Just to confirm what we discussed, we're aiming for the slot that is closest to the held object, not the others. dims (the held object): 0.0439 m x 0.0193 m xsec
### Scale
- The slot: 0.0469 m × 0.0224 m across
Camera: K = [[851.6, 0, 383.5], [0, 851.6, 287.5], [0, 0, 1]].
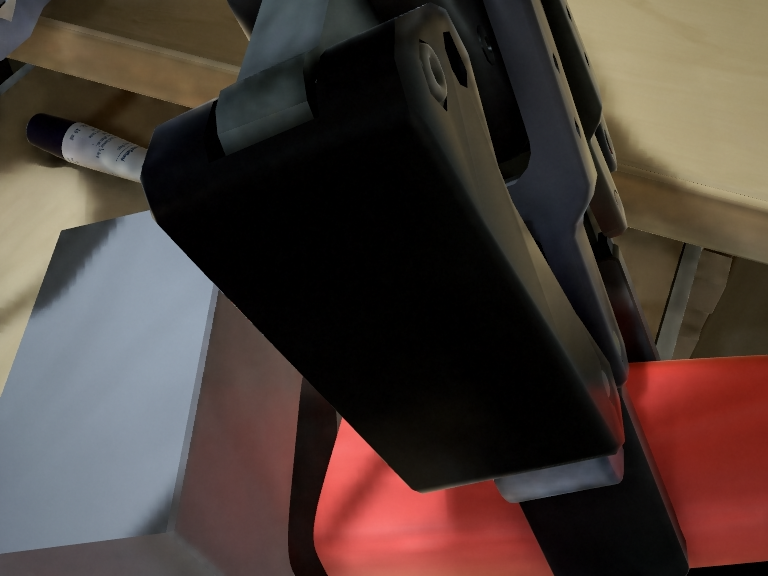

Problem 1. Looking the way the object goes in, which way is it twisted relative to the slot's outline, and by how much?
Clockwise, 14°
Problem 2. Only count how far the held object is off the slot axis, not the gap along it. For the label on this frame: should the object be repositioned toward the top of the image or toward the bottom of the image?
Top
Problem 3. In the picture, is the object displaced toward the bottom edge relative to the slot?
Yes
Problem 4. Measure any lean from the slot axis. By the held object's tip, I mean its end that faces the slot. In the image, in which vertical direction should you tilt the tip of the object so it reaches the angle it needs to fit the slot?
Down
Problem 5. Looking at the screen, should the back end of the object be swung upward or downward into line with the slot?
upward
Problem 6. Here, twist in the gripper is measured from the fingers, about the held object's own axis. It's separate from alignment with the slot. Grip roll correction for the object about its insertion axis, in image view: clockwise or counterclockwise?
clockwise
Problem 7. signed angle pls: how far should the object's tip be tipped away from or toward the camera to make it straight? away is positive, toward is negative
-3°
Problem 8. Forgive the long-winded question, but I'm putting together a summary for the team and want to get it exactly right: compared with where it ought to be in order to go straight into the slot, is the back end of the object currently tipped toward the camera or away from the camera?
Toward
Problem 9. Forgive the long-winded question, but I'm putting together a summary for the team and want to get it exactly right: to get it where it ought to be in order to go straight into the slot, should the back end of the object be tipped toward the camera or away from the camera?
Away
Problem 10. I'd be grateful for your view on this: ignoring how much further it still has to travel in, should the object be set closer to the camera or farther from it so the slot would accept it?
closer
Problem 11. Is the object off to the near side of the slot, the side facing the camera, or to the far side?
far
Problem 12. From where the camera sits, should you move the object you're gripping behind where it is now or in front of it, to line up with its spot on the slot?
In front
